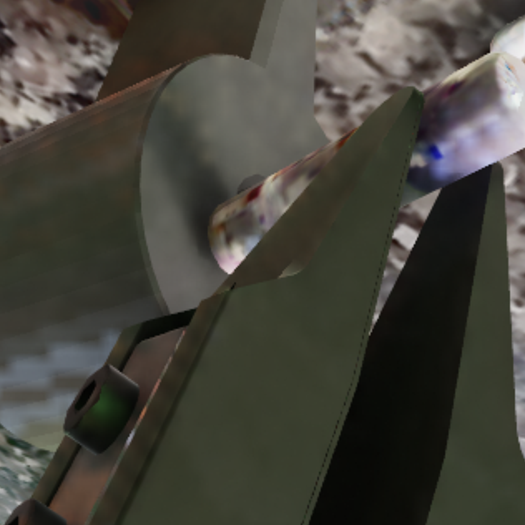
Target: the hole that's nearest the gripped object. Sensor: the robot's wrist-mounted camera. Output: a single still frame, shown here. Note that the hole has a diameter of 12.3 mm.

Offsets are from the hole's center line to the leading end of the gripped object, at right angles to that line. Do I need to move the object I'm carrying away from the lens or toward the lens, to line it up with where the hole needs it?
I need to move it away from the lens.
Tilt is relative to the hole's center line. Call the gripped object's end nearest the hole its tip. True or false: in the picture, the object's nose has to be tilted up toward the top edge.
True
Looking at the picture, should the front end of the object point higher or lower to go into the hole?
higher
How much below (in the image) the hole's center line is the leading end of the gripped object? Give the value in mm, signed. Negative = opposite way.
1.7
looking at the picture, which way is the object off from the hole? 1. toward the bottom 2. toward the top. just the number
1
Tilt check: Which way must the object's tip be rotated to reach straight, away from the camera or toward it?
The tip must be rotated 6° toward the camera.
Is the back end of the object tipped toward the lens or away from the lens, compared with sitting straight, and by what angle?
Toward the lens, 6°
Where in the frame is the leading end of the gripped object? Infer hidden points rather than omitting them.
(234, 242)
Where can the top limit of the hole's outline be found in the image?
(252, 173)
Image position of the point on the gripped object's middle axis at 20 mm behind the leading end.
(348, 183)
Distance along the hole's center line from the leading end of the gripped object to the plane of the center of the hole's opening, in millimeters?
1.6 mm
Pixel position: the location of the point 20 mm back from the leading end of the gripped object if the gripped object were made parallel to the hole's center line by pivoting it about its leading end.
(365, 201)
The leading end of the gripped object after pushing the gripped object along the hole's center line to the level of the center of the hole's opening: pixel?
(225, 245)
